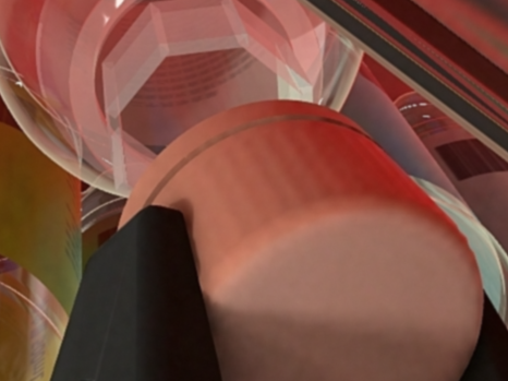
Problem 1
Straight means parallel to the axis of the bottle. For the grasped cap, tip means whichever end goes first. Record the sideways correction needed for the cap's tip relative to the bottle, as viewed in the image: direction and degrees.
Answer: Right, 11°
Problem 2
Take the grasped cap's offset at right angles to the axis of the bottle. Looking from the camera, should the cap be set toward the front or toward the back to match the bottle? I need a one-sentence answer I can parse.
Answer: It should be set toward the front.
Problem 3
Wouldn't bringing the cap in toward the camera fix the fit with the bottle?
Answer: Yes
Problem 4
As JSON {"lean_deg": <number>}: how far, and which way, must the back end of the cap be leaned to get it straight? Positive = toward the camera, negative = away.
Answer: {"lean_deg": 8}
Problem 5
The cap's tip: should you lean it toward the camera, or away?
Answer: away
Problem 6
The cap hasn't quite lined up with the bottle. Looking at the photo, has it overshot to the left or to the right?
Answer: It has overshot to the right.
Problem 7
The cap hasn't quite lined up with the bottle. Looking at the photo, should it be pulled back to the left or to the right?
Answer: It should be pulled back to the left.
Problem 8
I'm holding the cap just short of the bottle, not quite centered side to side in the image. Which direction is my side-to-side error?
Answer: Rightward.
